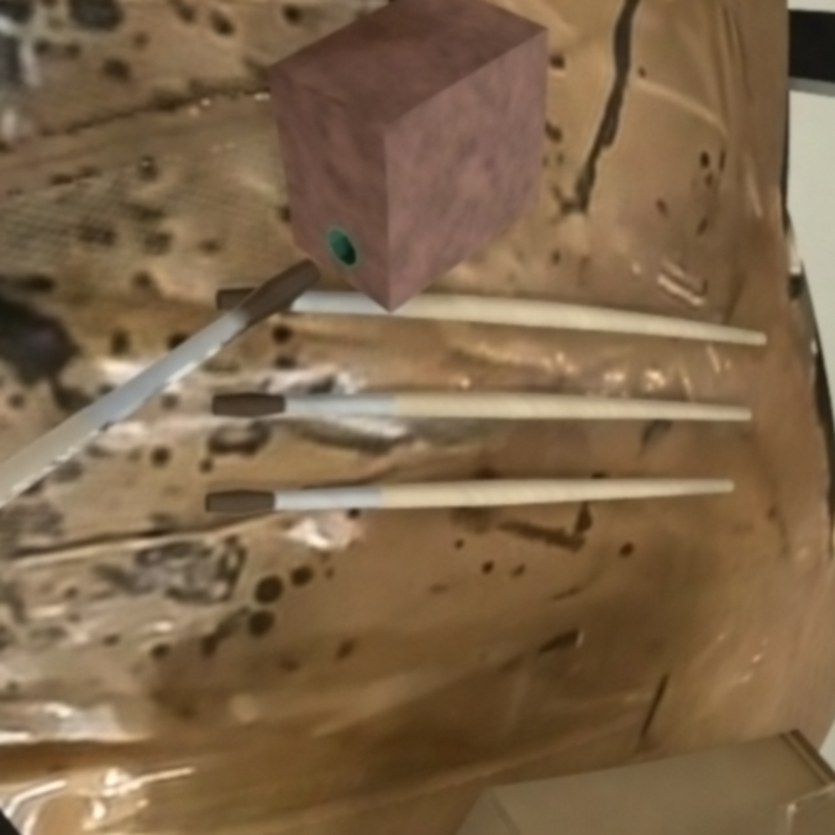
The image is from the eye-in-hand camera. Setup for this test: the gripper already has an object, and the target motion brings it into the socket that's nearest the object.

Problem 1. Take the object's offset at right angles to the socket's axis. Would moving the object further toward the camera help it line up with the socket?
No
